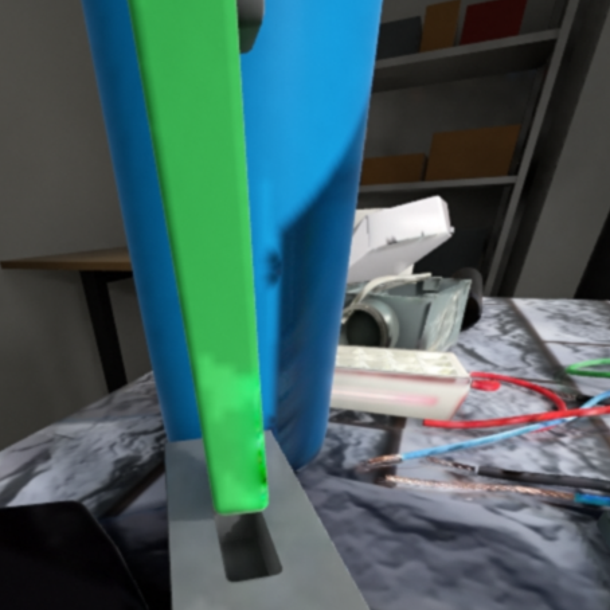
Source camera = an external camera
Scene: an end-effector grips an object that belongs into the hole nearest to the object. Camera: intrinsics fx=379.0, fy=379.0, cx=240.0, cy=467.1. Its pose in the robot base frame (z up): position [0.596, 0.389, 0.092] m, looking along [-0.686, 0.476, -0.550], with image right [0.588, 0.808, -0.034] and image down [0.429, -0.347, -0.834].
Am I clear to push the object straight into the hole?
No. Swing the object's tail end 3° right, pivoting on its leading end. Turn it 6° counterclockwise, as seen from its tail end. Shift the object 4 mm closer to the camera. Then guide it straight in.
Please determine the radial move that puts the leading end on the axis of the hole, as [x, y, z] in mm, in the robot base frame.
[3.3, -1.9, 0.0]
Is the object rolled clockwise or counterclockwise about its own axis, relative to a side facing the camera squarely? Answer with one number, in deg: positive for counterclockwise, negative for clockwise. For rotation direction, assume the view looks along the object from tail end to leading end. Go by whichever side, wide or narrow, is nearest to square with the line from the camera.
0
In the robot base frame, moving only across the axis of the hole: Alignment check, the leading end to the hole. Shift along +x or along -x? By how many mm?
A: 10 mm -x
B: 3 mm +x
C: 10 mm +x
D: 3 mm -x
B
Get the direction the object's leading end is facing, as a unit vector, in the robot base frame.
[0.02, 0.05, -1.00]
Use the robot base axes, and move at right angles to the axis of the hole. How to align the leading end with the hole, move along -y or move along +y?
-y
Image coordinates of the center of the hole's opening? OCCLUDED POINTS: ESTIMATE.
(243, 534)
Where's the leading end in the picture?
(240, 501)
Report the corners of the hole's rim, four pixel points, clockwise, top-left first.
(211, 503), (256, 496), (284, 573), (227, 583)
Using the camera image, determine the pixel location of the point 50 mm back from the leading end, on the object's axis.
(211, 255)
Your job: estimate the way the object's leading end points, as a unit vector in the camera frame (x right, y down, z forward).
[0.09, 0.82, 0.56]
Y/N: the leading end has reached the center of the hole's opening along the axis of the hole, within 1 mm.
no
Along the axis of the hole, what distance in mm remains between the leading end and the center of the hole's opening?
7 mm
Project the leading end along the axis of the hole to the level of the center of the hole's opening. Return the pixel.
(241, 523)
